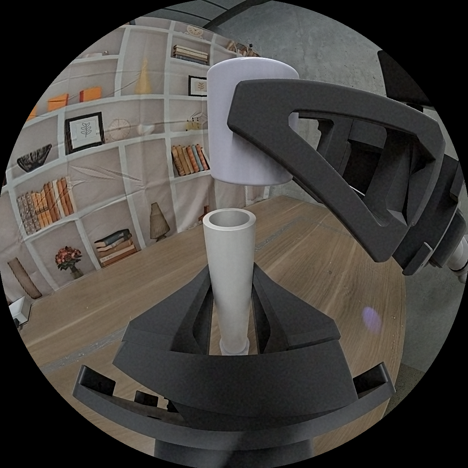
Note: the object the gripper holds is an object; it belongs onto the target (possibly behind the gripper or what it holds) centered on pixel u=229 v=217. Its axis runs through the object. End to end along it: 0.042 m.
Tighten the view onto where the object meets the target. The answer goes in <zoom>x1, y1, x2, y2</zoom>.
<zoom>160, 10, 450, 300</zoom>
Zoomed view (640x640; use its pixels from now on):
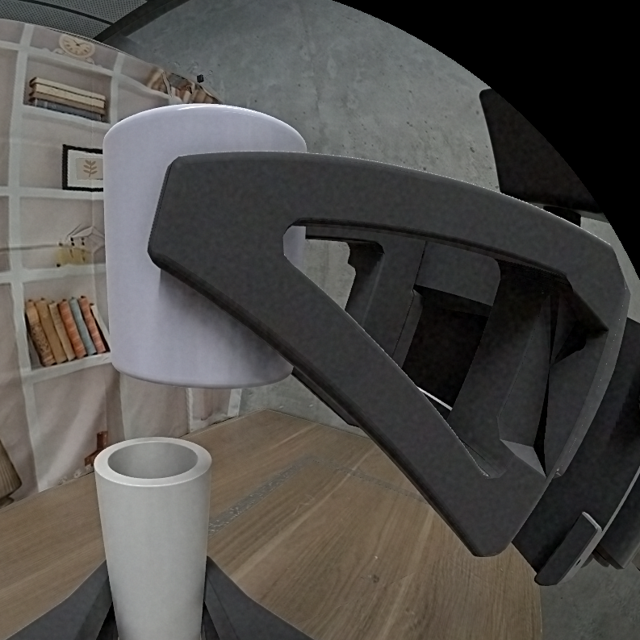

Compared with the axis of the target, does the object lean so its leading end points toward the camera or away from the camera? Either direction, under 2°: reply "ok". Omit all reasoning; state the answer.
Away
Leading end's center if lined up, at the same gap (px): x=149, y=357
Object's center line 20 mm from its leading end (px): x=204, y=254
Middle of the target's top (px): x=152, y=457

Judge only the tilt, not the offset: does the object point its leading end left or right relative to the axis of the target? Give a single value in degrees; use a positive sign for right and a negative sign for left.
-1

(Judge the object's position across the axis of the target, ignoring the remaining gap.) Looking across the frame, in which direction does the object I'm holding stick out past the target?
To the right.

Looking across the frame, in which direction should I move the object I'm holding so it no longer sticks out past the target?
To the left.
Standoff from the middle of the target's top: 21.9 mm
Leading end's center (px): x=202, y=361
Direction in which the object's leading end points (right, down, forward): [0.01, 0.81, 0.59]

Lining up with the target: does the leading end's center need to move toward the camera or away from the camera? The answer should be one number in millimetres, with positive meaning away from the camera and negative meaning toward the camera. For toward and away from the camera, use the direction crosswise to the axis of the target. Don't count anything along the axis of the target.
4.9

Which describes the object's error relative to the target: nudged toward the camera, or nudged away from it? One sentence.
It's nudged toward the camera.
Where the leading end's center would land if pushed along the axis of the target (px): x=199, y=467
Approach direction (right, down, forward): [0.02, 0.87, 0.50]
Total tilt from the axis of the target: 6°
